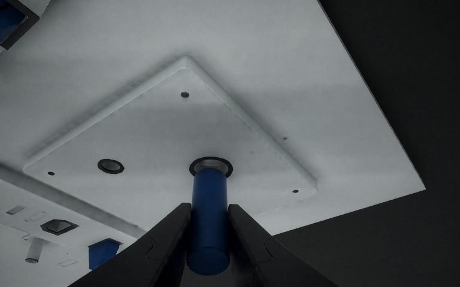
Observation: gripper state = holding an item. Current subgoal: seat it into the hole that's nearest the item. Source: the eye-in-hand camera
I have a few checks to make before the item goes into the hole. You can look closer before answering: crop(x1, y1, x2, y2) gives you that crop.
crop(130, 107, 310, 287)
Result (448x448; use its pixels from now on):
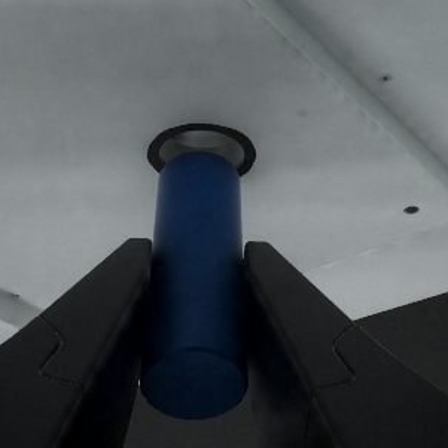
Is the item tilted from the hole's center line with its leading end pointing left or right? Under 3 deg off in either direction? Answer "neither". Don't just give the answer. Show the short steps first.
Leading end at [199, 182]
30 mm back along its center line: [196, 292]
If it were straight, that would be at [194, 327]
The difference has a component of 1.0 px right
At about 5.84 px/mm, that's 1.0 / 5.84 = 0.2 mm
Its back end leans asin(0.2 / 30) = 0° that way
Answer: neither
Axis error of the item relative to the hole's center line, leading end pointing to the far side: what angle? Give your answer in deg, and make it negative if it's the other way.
20
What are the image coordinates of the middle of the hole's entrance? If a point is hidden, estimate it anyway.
[201, 155]
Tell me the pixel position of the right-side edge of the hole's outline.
[244, 156]
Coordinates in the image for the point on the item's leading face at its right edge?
[240, 183]
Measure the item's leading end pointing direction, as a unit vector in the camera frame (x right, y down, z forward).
[-0.03, -0.53, 0.85]
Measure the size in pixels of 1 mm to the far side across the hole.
2.8
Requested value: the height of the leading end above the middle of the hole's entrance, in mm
6.4
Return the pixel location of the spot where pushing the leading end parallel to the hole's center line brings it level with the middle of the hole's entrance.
[200, 155]
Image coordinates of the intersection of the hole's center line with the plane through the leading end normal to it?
[201, 182]
